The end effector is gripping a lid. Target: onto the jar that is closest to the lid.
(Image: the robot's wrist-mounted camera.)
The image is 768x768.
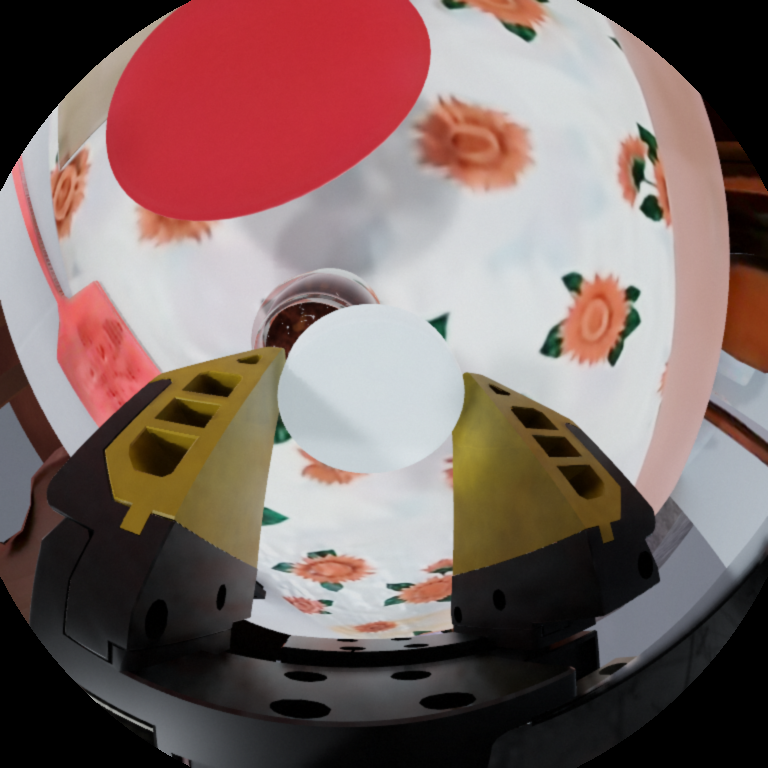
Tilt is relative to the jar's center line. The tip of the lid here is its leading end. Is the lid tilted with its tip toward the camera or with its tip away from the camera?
It's tilted 5.1° with its tip toward the camera.
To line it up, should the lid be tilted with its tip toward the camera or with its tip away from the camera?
Tilt it 5.1° with its tip away from the camera.
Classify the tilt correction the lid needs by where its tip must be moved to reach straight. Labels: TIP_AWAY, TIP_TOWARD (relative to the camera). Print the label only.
TIP_AWAY
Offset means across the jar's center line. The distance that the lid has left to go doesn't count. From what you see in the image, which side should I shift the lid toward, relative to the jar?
The left
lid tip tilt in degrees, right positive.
-1.6
